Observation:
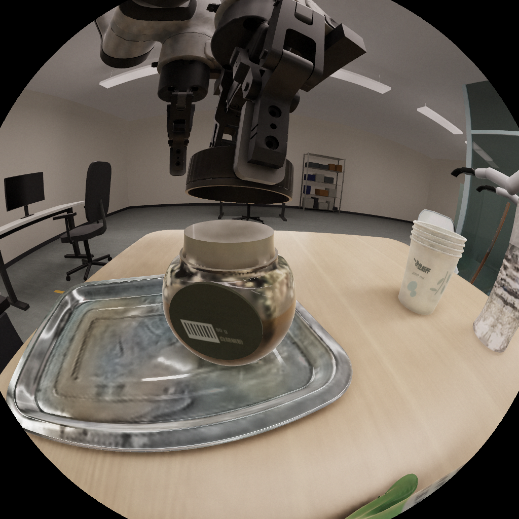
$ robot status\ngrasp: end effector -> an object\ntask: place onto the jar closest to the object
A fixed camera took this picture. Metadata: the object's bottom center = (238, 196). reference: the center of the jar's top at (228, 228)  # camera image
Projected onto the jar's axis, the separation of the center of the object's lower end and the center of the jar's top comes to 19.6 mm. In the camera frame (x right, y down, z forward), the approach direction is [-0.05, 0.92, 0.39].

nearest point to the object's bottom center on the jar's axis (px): (229, 196)
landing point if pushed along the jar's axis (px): (237, 228)

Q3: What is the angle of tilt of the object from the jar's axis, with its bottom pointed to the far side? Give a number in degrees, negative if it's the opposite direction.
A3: -14

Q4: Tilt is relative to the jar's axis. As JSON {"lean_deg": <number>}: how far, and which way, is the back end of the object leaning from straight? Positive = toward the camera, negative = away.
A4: {"lean_deg": -14}

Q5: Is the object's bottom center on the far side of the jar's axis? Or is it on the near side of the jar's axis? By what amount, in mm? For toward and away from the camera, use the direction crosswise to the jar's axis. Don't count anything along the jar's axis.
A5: Unclear from this view: somewhere between 7 mm to the near side and 4 mm to the far side. A closer look or another angle would help.

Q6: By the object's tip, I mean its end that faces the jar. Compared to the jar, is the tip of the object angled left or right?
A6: Left.

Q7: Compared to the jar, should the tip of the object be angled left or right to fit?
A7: Right.

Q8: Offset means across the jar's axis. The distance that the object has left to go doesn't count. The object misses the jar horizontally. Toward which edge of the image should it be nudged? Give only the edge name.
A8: left

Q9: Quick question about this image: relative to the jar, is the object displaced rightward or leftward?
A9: It's displaced rightward.
